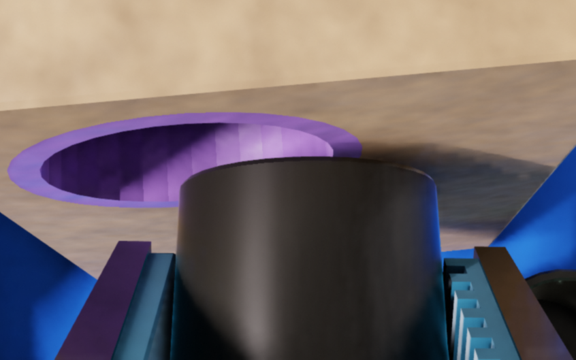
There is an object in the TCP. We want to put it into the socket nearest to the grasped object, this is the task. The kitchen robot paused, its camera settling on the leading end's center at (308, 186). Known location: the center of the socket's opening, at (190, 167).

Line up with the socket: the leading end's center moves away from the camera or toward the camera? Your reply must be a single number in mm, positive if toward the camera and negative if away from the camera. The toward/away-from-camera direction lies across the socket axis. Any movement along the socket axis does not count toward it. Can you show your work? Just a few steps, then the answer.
Leading end at (308, 186), socket at (190, 167)
Gap along the axis ≈ 2.3 mm
Pushed straight in, it lands at (306, 167)
Its miss has a component of 10.4 px away from the camera
Scale that way ≈ 2.29 px/mm
Offset = 10.4 / 2.29 = 4.5 mm
=> 4.5

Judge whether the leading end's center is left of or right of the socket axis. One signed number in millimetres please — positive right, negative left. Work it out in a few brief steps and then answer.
Leading end at (308, 186), socket at (190, 167)
Gap along the axis ≈ 2.3 mm
Pushed straight in, it lands at (306, 167)
Its miss has a component of 115.8 px right
Scale that way ≈ 8.96 px/mm
Offset = 115.8 / 8.96 = 12.9 mm
=> 12.9

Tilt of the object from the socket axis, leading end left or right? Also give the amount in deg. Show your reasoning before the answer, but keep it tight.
Leading end at (308, 186)
10 mm back along its center line: (309, 274)
If it were straight, that would be at (316, 274)
The difference has a component of 7.1 px left
At about 8.98 px/mm, that's 7.1 / 8.98 = 0.8 mm
Its rear end leans asin(0.8 / 10) = 5° that way, so its leading end points right
=> right, 5 deg

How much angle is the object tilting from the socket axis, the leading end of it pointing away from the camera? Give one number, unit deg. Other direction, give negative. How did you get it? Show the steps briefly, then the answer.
If it were straight, the object would be seen about 76° from end-on
It's seen about 77° from end-on
Its rear end leans 77 - 76 = 1° away from the camera, so its leading end points toward the camera
=> -1

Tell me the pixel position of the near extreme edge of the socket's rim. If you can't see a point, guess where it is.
(178, 124)

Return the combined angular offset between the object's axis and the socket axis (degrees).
5 deg
